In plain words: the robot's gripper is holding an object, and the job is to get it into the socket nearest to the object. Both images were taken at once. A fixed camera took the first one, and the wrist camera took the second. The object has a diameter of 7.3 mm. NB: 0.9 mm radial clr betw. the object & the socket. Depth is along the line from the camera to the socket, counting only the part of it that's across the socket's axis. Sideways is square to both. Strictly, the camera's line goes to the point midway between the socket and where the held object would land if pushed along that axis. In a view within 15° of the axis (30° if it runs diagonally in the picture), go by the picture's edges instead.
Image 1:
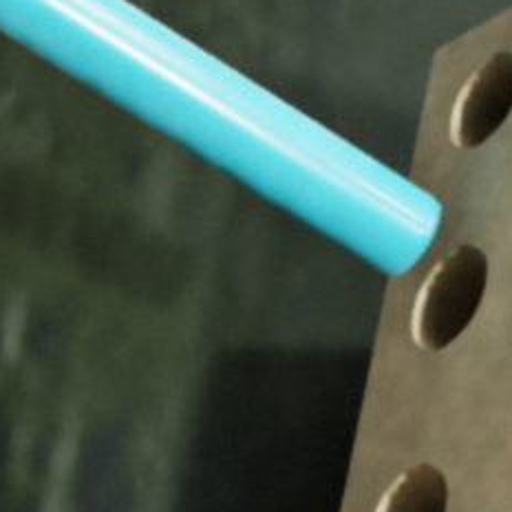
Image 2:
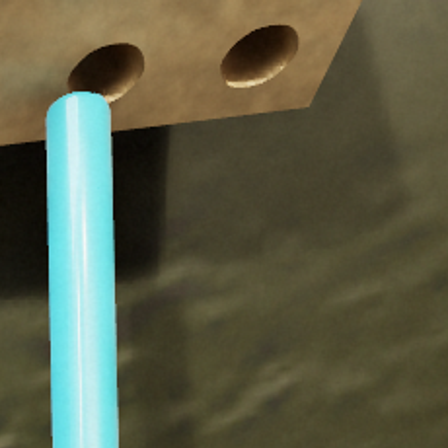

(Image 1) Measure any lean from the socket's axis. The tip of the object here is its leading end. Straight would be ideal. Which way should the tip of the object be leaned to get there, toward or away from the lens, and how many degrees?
Away from the lens, 12°
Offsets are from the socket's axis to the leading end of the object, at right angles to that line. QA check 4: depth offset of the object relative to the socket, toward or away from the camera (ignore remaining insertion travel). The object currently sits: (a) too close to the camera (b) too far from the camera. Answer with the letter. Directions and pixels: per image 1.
b
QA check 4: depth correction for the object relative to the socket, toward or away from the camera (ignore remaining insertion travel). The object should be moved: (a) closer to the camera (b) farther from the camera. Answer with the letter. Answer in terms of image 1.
a
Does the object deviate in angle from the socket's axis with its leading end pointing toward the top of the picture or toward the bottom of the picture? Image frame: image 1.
Down
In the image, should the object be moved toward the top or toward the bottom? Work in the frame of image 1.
Bottom
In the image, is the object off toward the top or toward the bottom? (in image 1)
Top
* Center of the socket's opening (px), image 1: (448, 297)
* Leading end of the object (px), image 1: (419, 242)
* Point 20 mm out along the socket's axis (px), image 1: (234, 183)
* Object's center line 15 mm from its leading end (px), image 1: (258, 140)
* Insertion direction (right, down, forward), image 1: [0.86, 0.46, 0.21]
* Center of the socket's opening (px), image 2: (105, 75)
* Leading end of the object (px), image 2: (78, 107)
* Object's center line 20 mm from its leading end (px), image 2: (81, 276)
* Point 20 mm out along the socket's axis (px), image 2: (146, 228)
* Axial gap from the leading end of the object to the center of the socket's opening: 2.9 mm
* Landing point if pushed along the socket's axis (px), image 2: (72, 85)
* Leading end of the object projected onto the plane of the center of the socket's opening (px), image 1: (449, 258)
